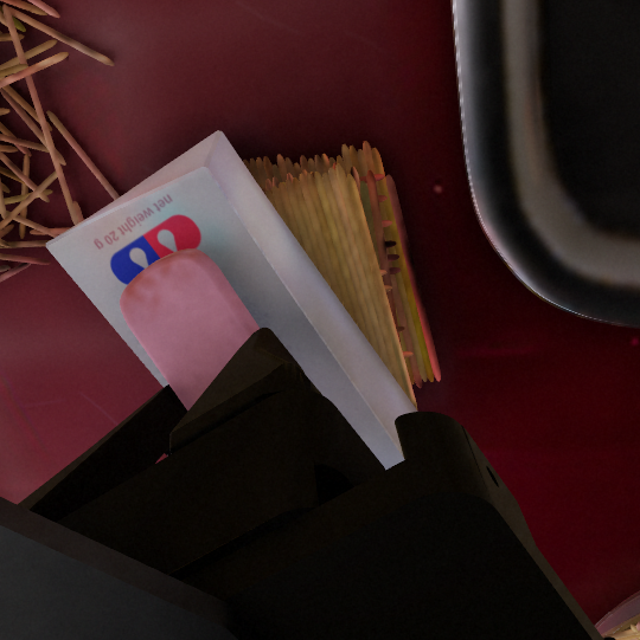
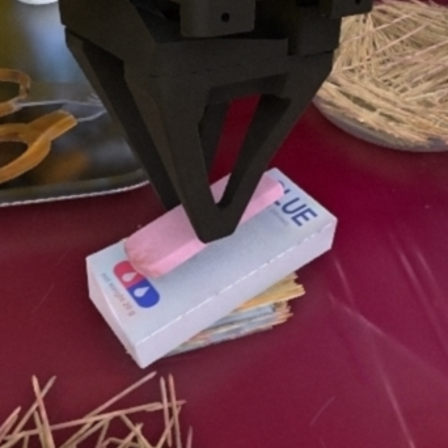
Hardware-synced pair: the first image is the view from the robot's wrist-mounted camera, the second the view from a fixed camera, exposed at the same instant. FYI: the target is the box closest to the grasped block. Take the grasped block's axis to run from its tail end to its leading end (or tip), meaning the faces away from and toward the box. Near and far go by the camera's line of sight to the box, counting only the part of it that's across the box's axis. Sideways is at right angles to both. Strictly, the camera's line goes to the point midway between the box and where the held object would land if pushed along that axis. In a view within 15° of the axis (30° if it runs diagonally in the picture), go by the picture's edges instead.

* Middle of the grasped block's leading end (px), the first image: [237, 381]
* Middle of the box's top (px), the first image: [246, 368]
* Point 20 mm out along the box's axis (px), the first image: [221, 414]
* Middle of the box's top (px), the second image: [210, 241]
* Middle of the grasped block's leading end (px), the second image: [204, 225]
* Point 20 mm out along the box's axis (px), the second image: [209, 208]
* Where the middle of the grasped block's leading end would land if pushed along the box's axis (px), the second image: [205, 240]
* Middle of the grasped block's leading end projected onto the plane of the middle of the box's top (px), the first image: [248, 360]
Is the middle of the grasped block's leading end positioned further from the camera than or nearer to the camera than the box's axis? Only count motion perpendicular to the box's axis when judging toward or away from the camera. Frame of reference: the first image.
Nearer
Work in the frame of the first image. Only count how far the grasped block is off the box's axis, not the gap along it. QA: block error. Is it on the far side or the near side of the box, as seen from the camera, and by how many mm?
Near side, 2.2 mm
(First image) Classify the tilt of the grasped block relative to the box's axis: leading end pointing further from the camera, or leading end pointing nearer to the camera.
Further
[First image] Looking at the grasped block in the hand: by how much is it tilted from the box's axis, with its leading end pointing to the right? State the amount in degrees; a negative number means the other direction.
0
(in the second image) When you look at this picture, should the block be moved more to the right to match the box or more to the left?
right
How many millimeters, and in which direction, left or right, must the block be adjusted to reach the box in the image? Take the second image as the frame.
2.2 mm, right
